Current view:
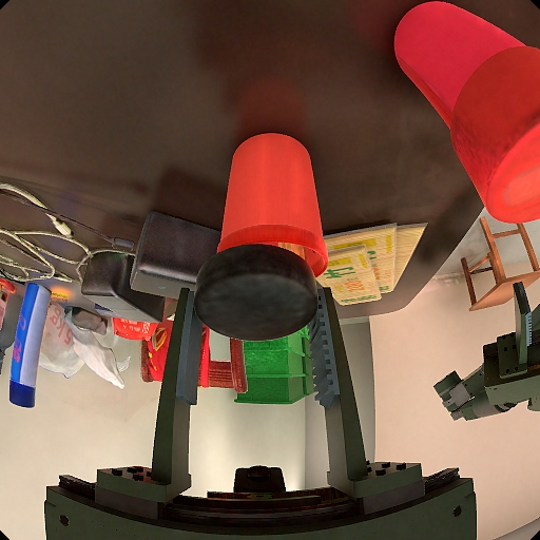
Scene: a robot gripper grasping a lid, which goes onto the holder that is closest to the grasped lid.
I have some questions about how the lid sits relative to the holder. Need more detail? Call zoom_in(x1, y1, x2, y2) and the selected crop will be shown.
zoom_in(140, 120, 400, 380)
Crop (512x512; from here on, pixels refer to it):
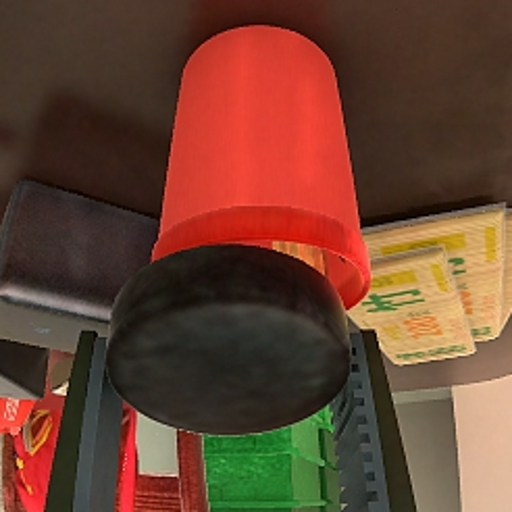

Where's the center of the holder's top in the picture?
(260, 292)

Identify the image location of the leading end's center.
(228, 333)

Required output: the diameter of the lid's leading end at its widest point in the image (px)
235

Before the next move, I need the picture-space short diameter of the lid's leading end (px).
152

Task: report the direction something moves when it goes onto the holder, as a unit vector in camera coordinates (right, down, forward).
[0.00, -0.92, 0.40]

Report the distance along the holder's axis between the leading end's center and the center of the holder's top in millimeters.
10 mm

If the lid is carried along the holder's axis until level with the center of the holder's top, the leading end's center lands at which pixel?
(229, 293)

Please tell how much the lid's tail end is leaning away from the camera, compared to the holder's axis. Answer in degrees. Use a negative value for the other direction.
-20.0

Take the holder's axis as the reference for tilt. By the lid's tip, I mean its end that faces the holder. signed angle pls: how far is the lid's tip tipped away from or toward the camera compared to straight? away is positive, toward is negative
+20.0°

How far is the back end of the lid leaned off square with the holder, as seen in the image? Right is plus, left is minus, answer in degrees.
1.6°
